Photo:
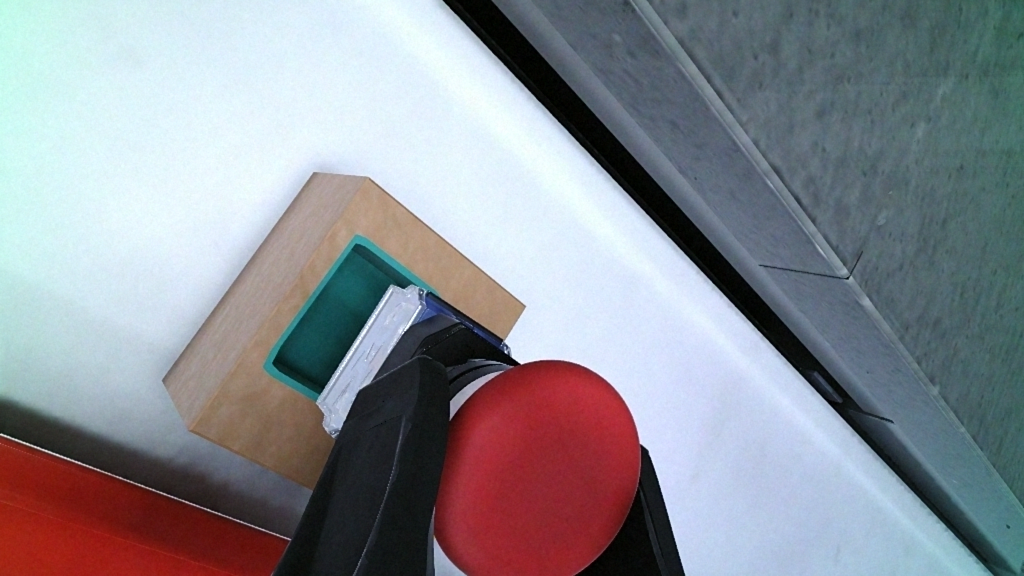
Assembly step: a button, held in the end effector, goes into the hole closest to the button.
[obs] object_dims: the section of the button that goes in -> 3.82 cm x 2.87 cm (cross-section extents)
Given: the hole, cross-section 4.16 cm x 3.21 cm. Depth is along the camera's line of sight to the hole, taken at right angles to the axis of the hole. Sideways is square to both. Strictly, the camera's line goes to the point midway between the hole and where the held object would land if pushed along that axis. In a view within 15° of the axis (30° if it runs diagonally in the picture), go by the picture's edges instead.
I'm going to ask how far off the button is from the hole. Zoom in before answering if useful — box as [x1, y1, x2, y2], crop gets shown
[130, 16, 690, 576]
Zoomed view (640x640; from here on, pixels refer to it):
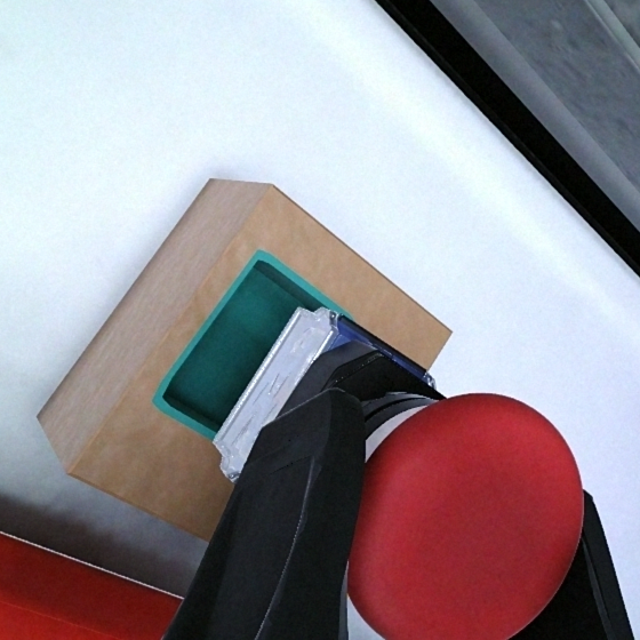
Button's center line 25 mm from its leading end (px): (351, 436)
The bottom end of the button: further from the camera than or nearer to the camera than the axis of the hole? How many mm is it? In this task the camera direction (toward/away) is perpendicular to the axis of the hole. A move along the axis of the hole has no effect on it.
0.3 mm nearer
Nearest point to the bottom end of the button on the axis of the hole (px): (317, 392)
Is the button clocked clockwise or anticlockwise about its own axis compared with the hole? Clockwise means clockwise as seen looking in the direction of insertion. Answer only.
Anticlockwise
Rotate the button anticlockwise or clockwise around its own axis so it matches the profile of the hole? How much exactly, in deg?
2.8 degrees clockwise
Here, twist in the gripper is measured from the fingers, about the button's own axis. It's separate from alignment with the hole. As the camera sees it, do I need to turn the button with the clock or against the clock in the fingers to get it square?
against
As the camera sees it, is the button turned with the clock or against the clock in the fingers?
with
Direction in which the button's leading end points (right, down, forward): [-0.46, -0.15, 0.88]
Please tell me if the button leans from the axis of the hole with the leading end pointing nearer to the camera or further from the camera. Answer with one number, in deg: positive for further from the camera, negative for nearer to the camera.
5.7
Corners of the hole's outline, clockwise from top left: (258, 255), (350, 324), (261, 459), (157, 399)
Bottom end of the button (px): (309, 404)
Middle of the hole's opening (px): (260, 359)
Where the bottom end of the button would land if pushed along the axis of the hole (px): (252, 369)
